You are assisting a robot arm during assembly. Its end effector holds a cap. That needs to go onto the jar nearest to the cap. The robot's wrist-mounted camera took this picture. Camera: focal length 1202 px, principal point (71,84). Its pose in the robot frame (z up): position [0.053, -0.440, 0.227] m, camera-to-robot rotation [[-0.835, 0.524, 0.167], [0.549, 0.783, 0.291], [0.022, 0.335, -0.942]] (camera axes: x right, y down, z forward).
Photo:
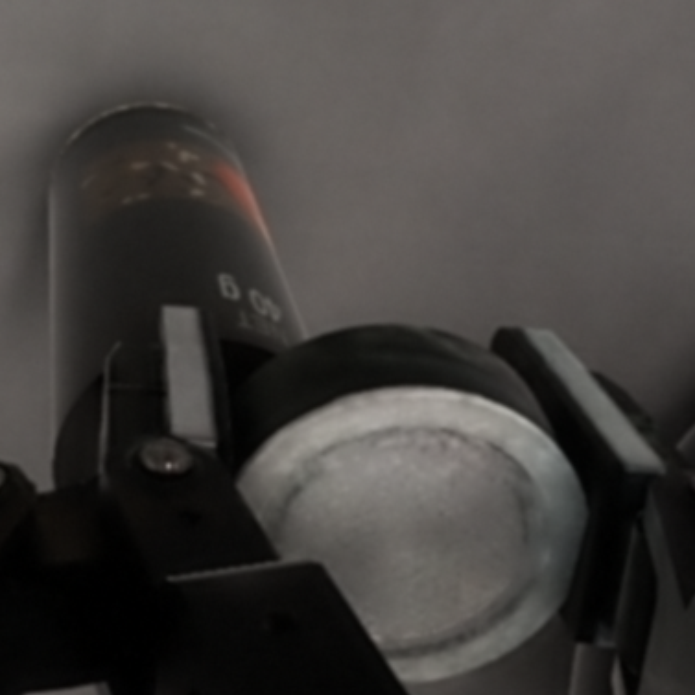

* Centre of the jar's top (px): (199,466)
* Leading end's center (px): (375,469)
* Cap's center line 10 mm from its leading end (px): (394,529)
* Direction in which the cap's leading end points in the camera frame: [0.02, -0.37, 0.93]
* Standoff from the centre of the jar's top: 0.0185 m
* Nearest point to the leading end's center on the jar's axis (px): (217,562)
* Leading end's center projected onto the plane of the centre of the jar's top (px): (339,381)
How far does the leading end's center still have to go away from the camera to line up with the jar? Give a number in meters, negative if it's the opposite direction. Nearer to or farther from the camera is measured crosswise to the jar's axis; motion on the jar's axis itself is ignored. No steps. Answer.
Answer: +0.0075
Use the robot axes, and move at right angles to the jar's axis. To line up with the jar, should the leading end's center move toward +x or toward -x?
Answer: +x
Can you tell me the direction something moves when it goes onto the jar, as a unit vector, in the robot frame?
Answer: [0.00, 0.00, -1.00]
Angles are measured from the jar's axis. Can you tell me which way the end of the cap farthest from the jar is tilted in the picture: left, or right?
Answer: Left
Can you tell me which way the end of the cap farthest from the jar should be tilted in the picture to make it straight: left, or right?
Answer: Right
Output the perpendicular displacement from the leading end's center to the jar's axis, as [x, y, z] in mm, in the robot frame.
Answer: [22.5, 1.1, 0.0]
